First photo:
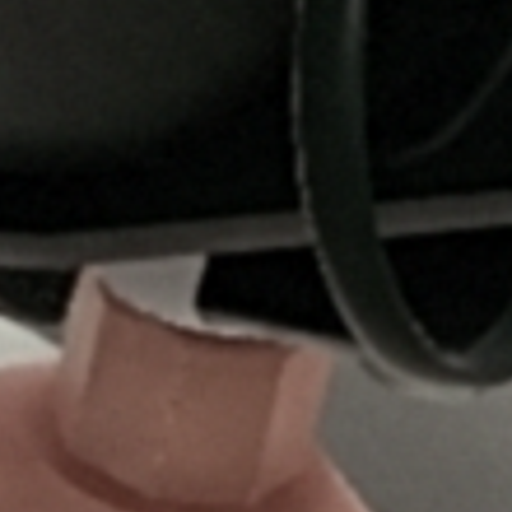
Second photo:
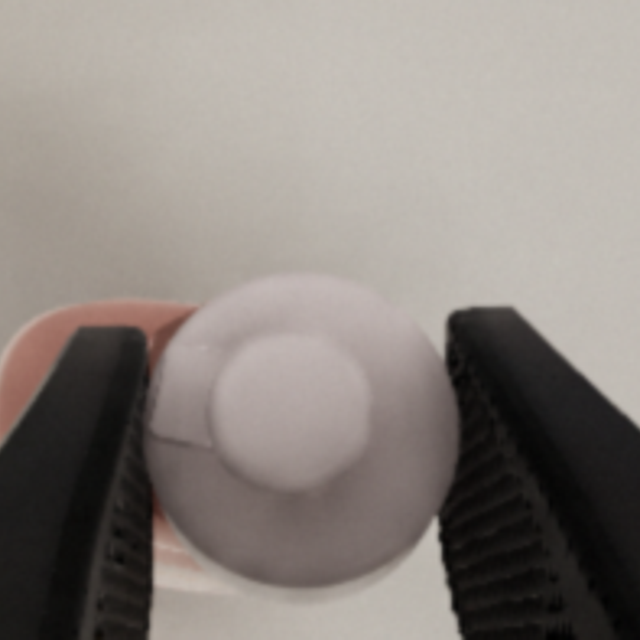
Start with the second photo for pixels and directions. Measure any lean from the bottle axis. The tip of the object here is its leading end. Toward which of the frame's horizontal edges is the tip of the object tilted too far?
Toward the bottom edge
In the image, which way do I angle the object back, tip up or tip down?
Tip up
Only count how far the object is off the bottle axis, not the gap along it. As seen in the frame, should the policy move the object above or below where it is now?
Above
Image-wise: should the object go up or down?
Up
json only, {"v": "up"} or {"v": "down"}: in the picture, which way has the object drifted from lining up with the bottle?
{"v": "down"}
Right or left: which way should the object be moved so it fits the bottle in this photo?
left
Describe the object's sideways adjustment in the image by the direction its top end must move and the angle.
Right, 10°
